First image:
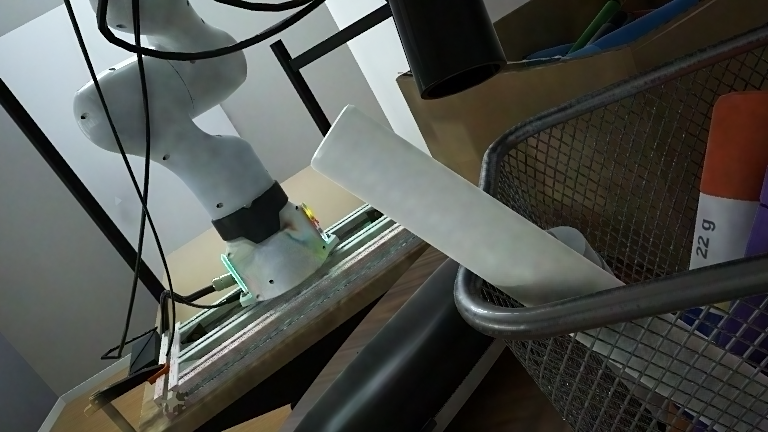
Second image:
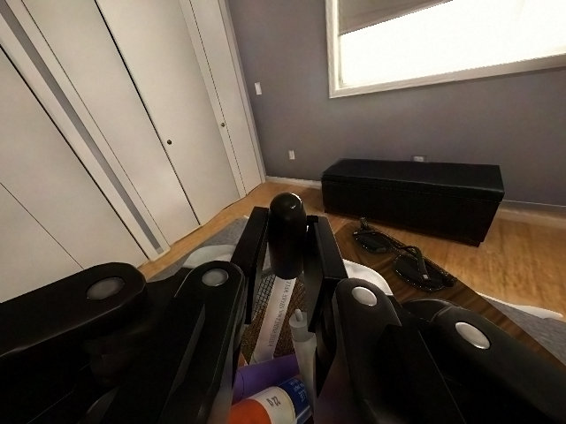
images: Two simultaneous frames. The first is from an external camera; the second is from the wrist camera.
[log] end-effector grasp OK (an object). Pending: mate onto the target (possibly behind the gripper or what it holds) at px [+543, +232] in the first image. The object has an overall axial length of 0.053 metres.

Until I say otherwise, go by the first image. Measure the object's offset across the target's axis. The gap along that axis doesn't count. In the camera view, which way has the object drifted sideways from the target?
To the left
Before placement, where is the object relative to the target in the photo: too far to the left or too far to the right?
It's too far to the left.
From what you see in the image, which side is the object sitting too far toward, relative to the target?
The left
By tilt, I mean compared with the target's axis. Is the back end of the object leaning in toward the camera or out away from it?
away
